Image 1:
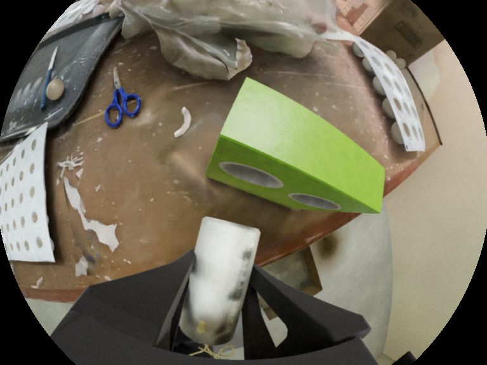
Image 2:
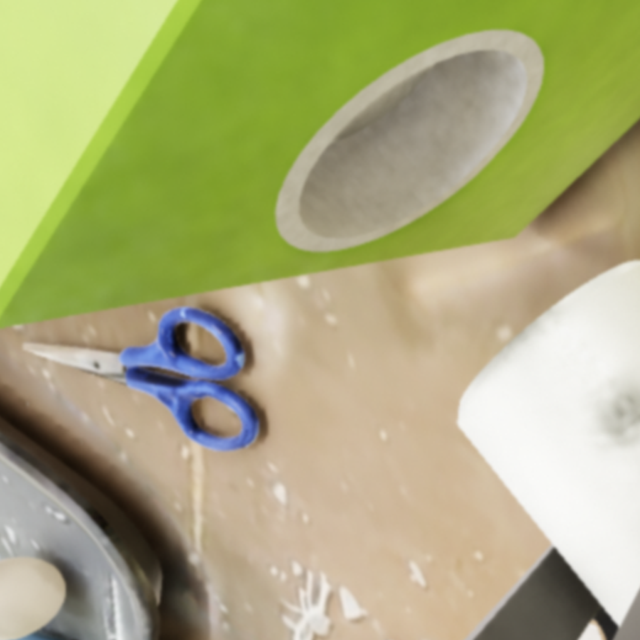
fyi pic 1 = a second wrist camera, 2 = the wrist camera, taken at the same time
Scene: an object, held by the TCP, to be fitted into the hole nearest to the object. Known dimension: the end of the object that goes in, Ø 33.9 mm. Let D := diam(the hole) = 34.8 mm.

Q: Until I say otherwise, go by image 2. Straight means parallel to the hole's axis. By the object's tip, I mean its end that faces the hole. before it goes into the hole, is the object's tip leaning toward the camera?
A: no
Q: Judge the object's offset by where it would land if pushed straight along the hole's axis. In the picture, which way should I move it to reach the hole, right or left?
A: right
